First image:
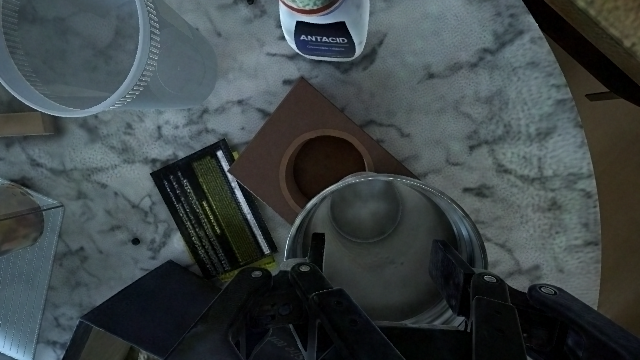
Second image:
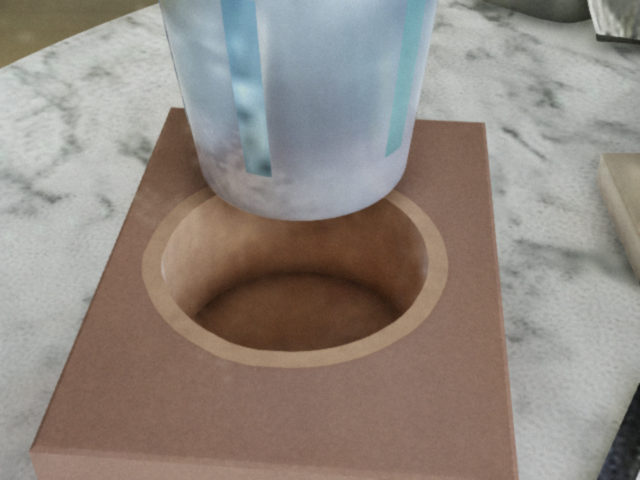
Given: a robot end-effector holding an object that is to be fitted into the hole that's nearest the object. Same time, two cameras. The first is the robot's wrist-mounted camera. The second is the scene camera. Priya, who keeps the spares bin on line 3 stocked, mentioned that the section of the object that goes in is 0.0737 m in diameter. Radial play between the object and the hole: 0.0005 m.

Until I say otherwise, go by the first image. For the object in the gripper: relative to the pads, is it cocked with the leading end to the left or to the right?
Right
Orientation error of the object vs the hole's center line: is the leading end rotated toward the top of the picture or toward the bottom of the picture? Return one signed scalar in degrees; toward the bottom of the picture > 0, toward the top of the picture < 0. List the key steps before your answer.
Leading end at (365, 206)
50 mm back along its center line: (370, 225)
If it were straight, that would be at (369, 224)
The difference has a component of 0.5 px toward the bottom of the picture
At about 1.33 px/mm, that's 0.5 / 1.33 = 0.4 mm
Its tail end leans asin(0.4 / 50) = 0° that way
So: 0
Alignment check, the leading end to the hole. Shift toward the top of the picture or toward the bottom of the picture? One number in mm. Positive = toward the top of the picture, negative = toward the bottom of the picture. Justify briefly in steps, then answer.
Leading end at (365, 206), hole at (326, 177)
Gap along the axis ≈ 0.6 mm
Pushed straight in, it lands at (365, 206)
Its miss has a component of 28.7 px toward the bottom of the picture
Scale that way ≈ 1.1 px/mm
Offset = 28.7 / 1.1 = 26.1 mm
So: 26.1
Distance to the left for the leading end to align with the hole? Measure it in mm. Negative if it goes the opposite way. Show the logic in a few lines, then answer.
Leading end at (365, 206), hole at (326, 177)
Gap along the axis ≈ 0.6 mm
Pushed straight in, it lands at (365, 206)
Its miss has a component of 39.3 px to the right
Scale that way ≈ 1.13 px/mm
Offset = 39.3 / 1.13 = 34.8 mm
So: 34.8
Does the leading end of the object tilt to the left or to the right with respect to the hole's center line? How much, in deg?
Left, 1°
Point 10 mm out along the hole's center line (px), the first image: (325, 178)
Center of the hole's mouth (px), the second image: (295, 254)
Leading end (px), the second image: (301, 164)
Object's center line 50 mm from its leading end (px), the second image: (299, 16)
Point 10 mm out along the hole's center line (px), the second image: (294, 226)
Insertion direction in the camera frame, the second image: [0.00, 0.77, 0.64]
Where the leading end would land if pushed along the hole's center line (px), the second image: (301, 165)
